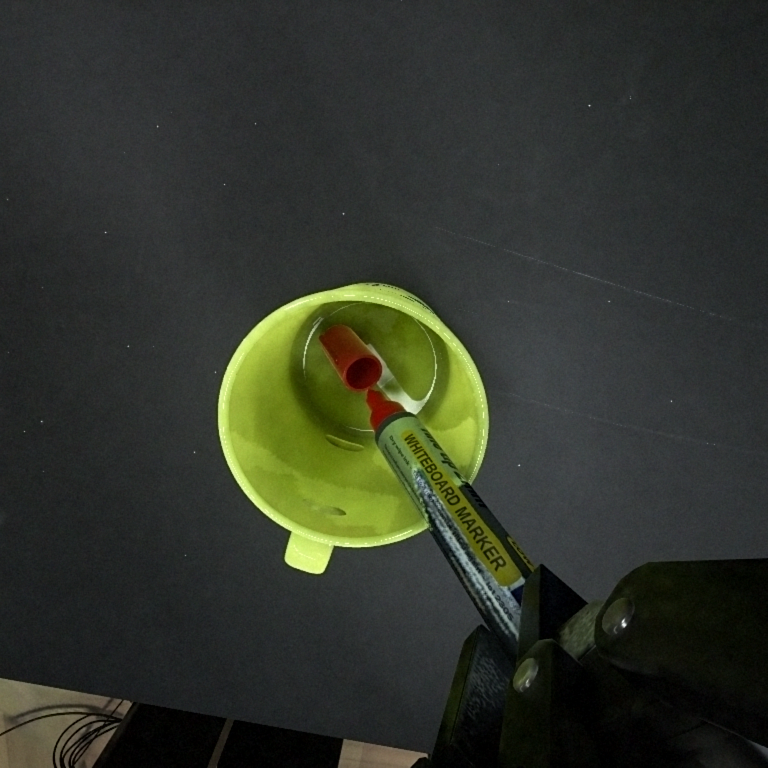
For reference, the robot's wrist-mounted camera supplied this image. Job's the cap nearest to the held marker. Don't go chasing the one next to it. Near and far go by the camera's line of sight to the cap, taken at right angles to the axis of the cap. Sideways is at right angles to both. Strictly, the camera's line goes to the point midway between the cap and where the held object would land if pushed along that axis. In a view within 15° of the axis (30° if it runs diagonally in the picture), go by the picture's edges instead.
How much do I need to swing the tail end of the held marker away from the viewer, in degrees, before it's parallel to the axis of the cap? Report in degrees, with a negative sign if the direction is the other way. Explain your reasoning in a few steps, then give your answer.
If it were straight, the held marker would be seen about 39° from end-on
It's seen about 41° from end-on
Its tail end leans 41 - 39 = 2° away from the viewer, so its leading end points toward the viewer
Final answer: -2
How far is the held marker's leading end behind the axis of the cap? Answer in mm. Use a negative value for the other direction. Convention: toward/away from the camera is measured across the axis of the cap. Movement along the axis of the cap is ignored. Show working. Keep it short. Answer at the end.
Leading end at [369, 390], cap at [363, 373]
Gap along the axis ≈ 10.9 mm
Pushed straight in, it lands at [359, 377]
Its miss has a component of 0.9 px away from the viewer
Scale that way ≈ 1.89 px/mm
Offset = 0.9 / 1.89 = 0.5 mm
Final answer: 0.5
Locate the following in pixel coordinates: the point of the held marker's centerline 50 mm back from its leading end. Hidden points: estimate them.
[427, 474]
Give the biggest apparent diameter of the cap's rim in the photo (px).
35 px
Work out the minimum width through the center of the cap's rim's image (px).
28 px
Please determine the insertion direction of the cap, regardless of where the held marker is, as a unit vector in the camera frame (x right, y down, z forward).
[-0.40, -0.49, 0.77]
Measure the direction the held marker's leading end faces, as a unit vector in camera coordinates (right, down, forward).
[-0.40, -0.53, 0.75]
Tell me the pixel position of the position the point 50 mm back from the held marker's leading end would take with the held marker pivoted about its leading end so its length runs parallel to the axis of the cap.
[427, 469]
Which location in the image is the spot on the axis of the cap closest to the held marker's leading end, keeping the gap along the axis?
[372, 386]
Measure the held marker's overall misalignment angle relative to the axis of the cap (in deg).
3°
